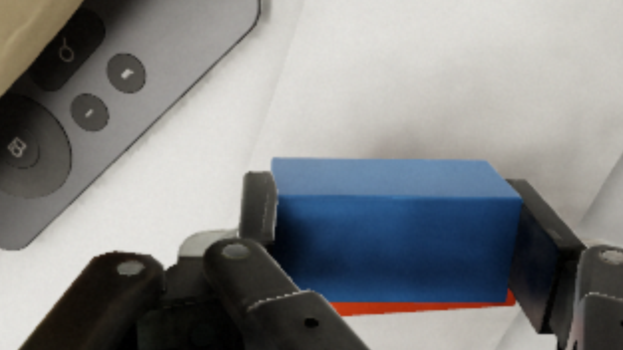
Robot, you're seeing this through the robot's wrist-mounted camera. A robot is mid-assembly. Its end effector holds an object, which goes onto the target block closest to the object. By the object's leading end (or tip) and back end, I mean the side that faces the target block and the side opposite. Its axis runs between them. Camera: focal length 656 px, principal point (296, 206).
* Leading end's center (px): (376, 206)
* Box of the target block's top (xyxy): [310, 226, 517, 319]
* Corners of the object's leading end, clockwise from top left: (270, 156), (487, 159), (474, 252), (270, 250)
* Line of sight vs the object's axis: 24 deg
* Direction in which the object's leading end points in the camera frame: [-0.03, -0.38, 0.92]
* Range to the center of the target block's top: 20.3 cm
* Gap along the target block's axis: 7.5 mm
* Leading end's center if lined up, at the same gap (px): (414, 289)
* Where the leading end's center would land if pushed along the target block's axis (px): (376, 194)

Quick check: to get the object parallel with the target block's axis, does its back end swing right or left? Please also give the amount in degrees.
10 deg left

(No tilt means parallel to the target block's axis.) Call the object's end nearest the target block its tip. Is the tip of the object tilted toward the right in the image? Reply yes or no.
no

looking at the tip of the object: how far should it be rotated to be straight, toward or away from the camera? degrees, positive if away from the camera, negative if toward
-4°

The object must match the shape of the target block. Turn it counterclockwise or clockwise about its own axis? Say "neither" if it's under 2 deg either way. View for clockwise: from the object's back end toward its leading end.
Counterclockwise

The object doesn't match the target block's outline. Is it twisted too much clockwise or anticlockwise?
clockwise

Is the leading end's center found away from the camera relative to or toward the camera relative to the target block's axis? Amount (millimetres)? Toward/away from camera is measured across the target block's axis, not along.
27.5 mm toward

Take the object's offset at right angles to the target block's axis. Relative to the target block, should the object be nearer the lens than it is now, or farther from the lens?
Farther
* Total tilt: 10 deg
